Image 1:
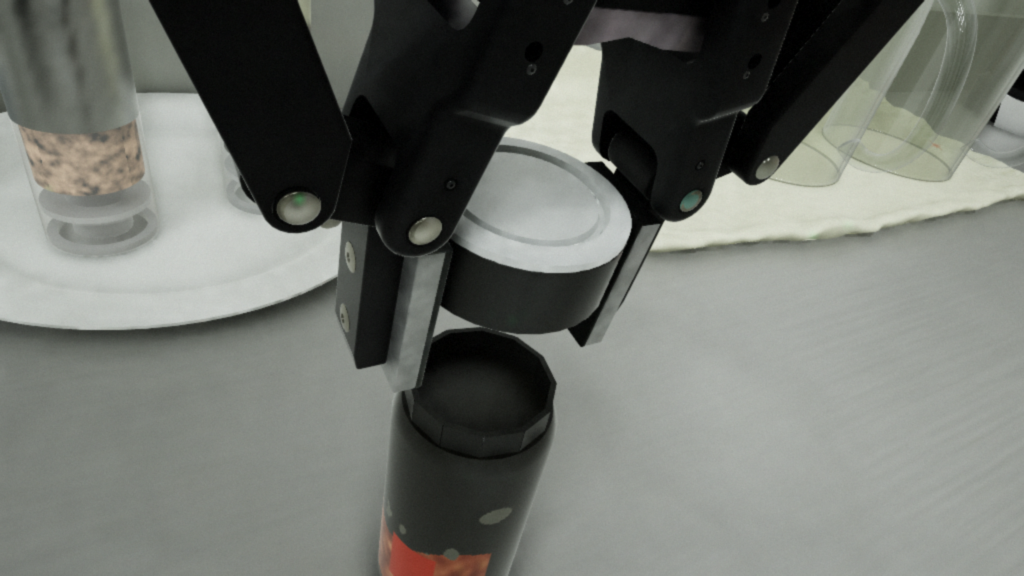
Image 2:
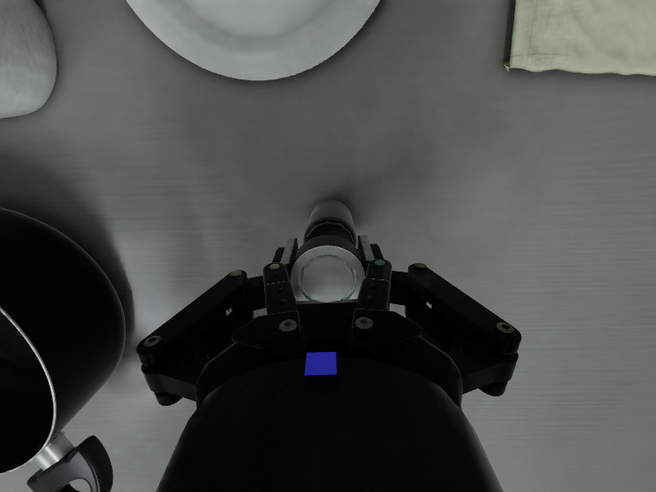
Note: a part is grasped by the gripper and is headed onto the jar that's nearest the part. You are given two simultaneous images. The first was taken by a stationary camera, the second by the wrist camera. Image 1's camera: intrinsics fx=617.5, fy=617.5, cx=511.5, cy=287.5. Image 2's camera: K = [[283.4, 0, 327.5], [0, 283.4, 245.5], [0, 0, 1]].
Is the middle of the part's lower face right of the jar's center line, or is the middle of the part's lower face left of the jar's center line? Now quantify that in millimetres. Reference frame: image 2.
0.4 mm left
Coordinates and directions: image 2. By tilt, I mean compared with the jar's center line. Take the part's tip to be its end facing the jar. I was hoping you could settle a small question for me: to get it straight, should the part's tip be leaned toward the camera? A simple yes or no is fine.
No
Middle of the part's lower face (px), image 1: (506, 260)
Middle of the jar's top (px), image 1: (482, 376)
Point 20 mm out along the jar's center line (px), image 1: (496, 312)
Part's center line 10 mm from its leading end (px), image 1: (518, 221)
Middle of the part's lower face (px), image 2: (328, 266)
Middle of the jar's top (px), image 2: (329, 247)
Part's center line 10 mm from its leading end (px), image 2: (327, 275)
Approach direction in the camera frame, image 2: [0.02, -0.32, 0.95]
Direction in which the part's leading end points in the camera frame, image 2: [0.01, -0.41, 0.91]
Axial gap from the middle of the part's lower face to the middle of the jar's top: 34.0 mm
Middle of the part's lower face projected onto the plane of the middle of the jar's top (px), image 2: (329, 248)
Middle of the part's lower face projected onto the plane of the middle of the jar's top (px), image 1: (481, 377)
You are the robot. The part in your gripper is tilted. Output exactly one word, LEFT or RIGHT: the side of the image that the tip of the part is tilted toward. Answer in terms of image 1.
LEFT
